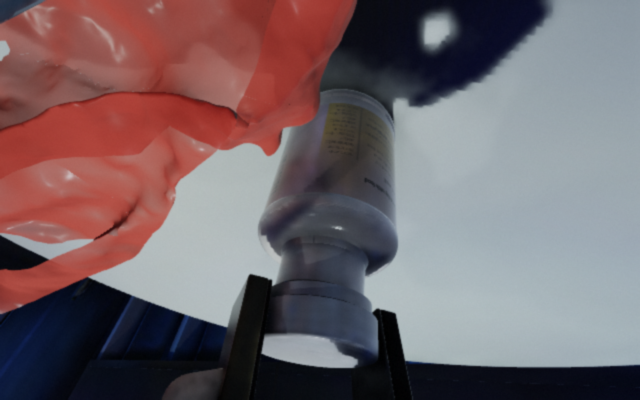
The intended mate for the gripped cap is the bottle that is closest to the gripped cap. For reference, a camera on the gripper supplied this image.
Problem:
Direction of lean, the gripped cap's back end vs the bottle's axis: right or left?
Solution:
Right

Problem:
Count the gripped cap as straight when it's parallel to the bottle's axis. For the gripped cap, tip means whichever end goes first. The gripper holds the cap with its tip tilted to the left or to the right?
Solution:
The tip is tilted to the left.

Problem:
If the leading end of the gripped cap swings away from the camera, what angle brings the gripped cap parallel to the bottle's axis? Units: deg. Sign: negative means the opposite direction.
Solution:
-1

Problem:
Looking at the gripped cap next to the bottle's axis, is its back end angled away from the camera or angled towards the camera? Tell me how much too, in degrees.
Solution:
Towards, 1°

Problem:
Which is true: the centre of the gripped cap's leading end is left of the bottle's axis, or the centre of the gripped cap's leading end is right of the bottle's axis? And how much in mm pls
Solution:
Right, 0.2 mm

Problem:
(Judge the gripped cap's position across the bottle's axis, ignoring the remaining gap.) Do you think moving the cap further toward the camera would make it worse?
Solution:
Yes

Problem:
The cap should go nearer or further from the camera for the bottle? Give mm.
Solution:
Further, 2.6 mm.

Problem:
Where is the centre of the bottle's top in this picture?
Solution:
(318, 298)

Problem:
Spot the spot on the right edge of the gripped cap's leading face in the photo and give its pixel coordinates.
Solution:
(371, 310)

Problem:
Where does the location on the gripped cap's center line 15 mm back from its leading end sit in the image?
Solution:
(312, 351)

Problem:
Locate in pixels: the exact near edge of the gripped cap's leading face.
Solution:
(321, 281)

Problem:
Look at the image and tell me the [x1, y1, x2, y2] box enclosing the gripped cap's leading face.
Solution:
[265, 280, 371, 320]

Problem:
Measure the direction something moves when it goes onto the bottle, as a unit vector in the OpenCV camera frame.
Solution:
[0.14, -0.78, 0.62]

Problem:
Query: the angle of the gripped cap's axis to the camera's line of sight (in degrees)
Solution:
70°

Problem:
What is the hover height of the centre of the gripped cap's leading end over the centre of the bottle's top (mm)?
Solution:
2.6 mm

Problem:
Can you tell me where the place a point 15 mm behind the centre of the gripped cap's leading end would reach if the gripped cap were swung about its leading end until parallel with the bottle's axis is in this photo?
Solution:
(311, 351)

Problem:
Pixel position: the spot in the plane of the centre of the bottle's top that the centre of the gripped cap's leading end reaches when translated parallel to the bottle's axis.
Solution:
(319, 296)

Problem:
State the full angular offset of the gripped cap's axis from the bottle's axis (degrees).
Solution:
2°
